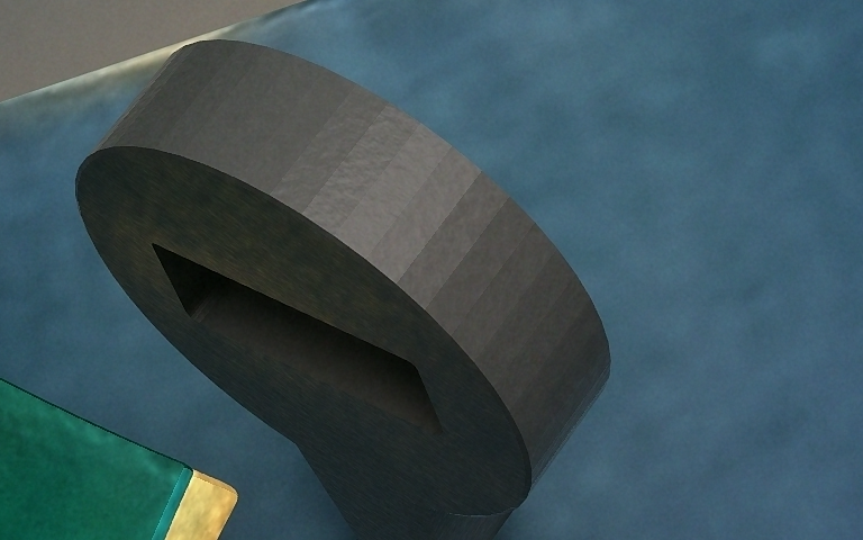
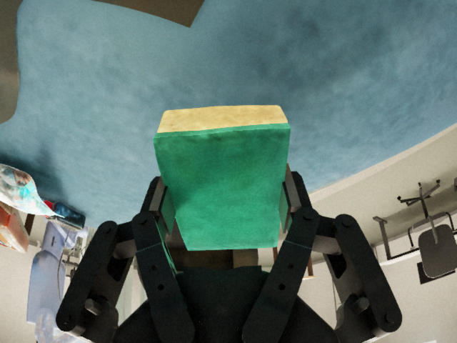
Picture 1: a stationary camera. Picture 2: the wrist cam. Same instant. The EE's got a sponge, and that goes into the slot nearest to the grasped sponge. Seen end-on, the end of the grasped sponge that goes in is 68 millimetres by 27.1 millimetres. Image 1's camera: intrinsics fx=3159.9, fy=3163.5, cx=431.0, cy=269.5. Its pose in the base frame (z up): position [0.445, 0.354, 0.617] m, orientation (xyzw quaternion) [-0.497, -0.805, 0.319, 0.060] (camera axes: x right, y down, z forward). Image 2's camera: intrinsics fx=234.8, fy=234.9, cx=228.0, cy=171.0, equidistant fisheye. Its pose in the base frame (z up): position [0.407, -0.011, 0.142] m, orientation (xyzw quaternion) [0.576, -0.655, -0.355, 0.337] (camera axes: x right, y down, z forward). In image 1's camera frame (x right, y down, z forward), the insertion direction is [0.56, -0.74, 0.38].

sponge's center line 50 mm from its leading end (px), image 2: (226, 190)
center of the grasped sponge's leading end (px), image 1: (92, 418)
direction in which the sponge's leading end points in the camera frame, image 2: [0.07, 0.76, 0.64]
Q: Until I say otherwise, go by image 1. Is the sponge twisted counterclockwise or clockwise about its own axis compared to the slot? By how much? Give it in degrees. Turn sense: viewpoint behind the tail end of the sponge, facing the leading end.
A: clockwise, 1 deg
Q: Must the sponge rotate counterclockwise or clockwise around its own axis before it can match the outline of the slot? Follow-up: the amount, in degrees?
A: counterclockwise, 1 deg
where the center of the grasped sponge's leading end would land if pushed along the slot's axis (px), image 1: (182, 304)
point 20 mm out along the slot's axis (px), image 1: (241, 413)
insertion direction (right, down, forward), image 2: [0.04, 0.52, 0.85]
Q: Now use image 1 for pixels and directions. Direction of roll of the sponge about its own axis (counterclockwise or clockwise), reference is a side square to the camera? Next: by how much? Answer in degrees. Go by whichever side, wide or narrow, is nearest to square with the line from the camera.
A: counterclockwise, 32 deg
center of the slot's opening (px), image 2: (194, 256)
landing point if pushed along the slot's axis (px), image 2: (232, 245)
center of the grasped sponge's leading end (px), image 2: (231, 236)
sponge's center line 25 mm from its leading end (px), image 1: (37, 526)
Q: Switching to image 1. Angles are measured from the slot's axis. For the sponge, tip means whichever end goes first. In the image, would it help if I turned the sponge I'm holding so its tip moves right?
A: Yes
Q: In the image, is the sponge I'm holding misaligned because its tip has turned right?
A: No
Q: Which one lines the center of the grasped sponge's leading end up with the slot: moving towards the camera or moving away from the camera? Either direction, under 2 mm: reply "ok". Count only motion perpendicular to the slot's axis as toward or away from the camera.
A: towards
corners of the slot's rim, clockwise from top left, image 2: (159, 241), (232, 240), (233, 270), (157, 270)
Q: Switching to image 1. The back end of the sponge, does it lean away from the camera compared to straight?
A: Yes
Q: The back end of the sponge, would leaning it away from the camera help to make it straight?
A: No
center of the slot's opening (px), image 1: (297, 340)
